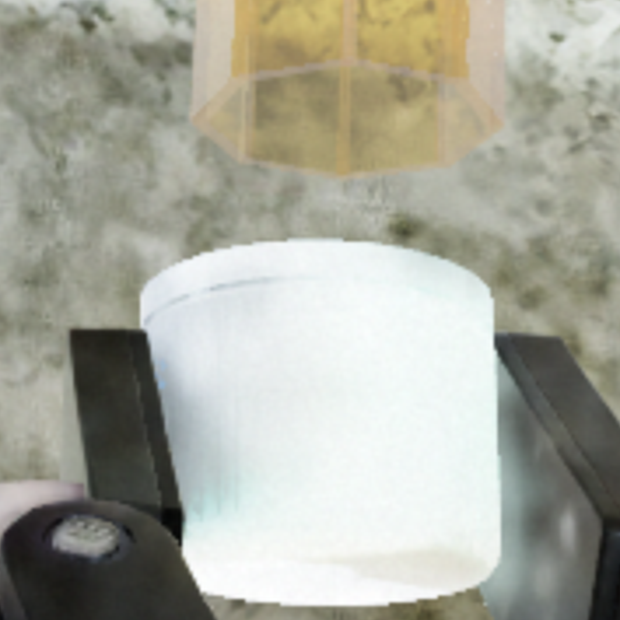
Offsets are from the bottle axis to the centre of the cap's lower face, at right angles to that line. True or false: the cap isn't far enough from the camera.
False
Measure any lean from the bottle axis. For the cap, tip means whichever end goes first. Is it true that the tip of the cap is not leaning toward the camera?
Yes
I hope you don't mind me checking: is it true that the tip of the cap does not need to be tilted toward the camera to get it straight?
No
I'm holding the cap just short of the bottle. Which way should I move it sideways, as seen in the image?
Right.
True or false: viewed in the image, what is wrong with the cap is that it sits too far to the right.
False
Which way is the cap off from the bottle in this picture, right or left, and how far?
Left, 3 mm
